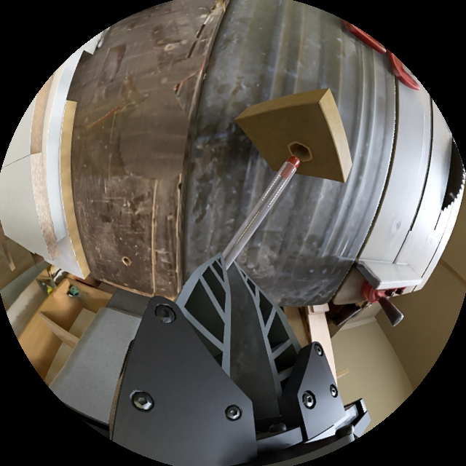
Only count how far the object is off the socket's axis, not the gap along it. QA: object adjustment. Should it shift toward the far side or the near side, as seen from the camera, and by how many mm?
Far side, 2.3 mm

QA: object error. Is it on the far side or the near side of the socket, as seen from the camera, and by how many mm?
Near side, 2.3 mm

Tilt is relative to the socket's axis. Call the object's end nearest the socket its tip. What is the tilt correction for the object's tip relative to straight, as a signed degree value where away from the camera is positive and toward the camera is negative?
+12°
